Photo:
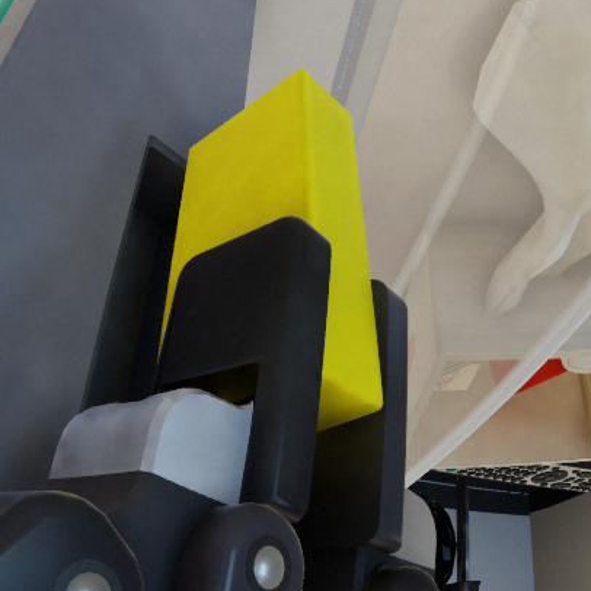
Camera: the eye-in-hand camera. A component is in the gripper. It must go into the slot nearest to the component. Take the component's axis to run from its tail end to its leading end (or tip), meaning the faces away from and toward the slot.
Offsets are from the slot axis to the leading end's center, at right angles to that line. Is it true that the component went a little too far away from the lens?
Yes

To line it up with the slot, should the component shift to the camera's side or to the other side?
the camera's side

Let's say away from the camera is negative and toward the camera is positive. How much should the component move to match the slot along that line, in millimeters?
+2.7 mm

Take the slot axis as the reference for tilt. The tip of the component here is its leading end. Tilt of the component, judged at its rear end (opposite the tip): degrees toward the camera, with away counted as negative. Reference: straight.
-4°

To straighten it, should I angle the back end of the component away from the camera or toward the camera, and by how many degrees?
Toward the camera, 4 degrees

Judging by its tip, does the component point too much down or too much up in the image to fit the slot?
down

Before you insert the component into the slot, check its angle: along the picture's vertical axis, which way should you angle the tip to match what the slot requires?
Up

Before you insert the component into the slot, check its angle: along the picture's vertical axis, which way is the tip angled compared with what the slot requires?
Down

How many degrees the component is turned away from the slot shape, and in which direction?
2° clockwise

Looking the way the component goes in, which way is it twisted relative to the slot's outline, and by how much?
Clockwise, 2°
